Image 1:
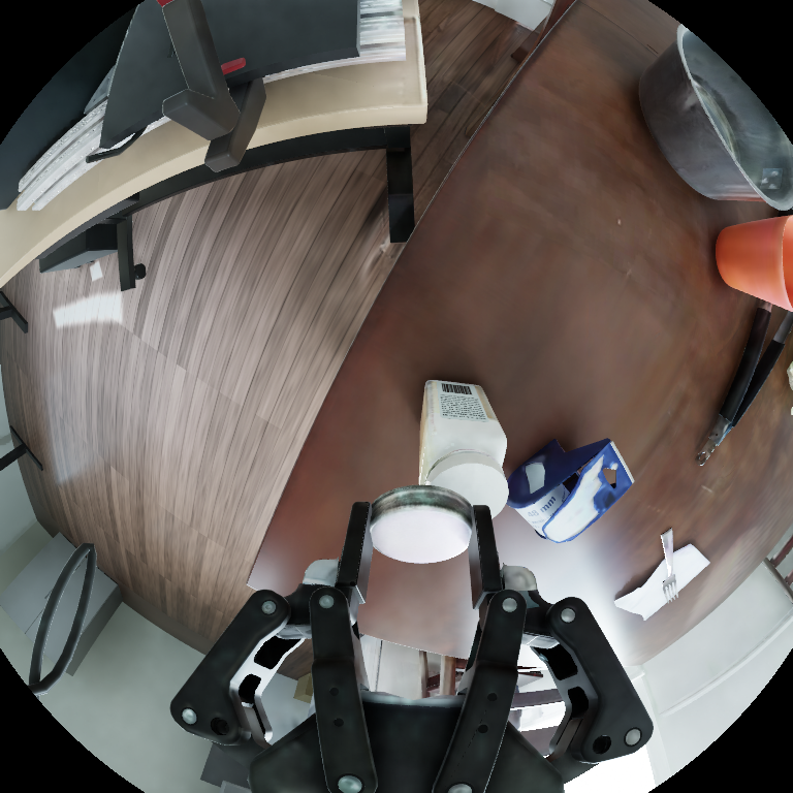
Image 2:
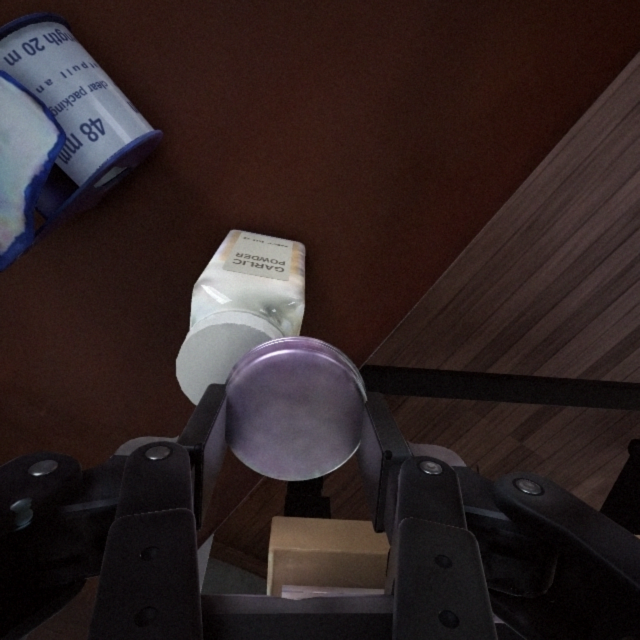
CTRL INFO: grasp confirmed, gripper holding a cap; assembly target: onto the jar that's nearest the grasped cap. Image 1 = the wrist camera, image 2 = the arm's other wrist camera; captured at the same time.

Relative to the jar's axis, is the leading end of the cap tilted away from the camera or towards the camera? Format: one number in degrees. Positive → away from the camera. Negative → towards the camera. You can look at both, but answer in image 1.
-11
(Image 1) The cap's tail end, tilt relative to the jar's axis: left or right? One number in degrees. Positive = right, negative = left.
-2
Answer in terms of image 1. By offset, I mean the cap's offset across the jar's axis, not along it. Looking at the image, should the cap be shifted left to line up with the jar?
No
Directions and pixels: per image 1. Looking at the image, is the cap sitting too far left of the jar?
Yes
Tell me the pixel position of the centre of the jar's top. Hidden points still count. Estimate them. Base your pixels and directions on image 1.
[467, 498]
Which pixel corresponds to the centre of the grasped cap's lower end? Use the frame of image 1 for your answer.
[421, 518]
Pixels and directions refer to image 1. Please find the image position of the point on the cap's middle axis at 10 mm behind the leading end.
[420, 538]
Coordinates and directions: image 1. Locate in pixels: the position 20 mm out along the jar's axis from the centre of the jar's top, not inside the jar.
[472, 528]
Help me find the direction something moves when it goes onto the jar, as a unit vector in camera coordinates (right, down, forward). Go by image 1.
[0.07, -0.36, 0.93]
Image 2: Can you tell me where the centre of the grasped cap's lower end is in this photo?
[295, 402]
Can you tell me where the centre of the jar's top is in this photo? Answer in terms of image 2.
[233, 374]
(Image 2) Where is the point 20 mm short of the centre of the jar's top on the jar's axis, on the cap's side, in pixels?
[223, 411]
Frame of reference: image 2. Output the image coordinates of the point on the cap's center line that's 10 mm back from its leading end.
[295, 418]
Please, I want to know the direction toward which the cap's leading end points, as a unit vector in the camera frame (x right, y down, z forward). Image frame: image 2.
[-0.05, -0.26, 0.96]
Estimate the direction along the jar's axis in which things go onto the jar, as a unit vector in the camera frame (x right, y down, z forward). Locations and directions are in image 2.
[-0.02, -0.44, 0.90]
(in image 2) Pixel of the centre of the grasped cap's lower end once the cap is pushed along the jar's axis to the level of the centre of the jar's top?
[296, 378]
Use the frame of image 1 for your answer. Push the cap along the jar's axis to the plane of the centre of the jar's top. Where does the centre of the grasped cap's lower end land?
[421, 498]
